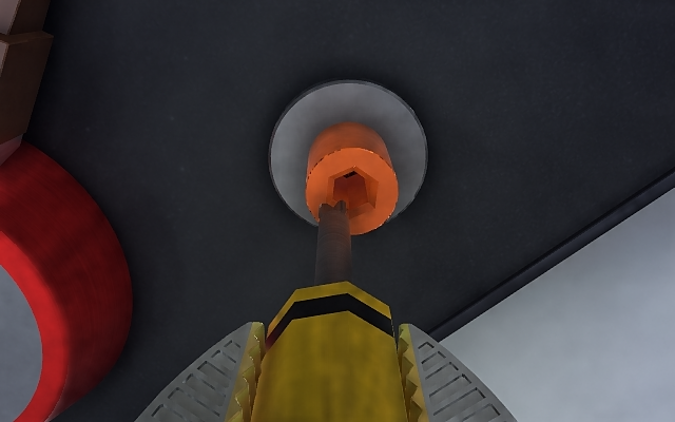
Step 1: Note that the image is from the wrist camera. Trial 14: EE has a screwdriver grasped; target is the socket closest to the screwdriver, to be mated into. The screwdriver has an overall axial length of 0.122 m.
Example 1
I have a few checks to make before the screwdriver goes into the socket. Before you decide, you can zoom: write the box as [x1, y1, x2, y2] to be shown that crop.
[260, 140, 410, 290]
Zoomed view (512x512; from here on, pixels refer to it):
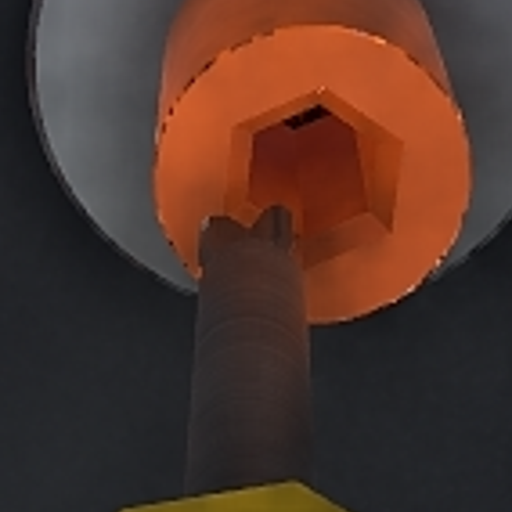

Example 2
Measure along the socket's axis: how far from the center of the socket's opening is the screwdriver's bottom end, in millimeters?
0.3 mm

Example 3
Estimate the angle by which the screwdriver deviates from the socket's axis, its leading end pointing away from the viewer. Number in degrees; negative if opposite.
+0.1

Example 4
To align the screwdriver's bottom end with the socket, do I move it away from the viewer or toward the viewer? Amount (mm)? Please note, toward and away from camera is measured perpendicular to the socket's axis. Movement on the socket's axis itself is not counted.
Toward, 5.4 mm

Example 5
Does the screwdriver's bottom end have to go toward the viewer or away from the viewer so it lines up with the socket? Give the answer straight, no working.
Toward

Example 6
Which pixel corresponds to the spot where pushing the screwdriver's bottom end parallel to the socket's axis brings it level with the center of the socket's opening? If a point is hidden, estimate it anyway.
(252, 242)

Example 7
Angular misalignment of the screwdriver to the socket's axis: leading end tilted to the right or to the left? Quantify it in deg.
Right, 0.9°

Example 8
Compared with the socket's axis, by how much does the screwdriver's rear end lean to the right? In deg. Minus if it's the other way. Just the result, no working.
-0.9

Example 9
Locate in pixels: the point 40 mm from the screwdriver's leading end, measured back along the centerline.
(250, 461)

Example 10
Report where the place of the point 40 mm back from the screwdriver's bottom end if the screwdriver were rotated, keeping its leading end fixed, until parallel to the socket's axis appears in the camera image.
(259, 461)

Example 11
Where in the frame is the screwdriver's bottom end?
(252, 243)

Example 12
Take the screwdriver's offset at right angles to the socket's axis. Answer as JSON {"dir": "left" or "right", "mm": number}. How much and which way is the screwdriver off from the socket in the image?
{"dir": "left", "mm": 5.6}

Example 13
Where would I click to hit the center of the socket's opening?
(312, 180)

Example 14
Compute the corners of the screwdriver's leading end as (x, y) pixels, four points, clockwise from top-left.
(202, 211), (287, 196), (302, 274), (219, 288)
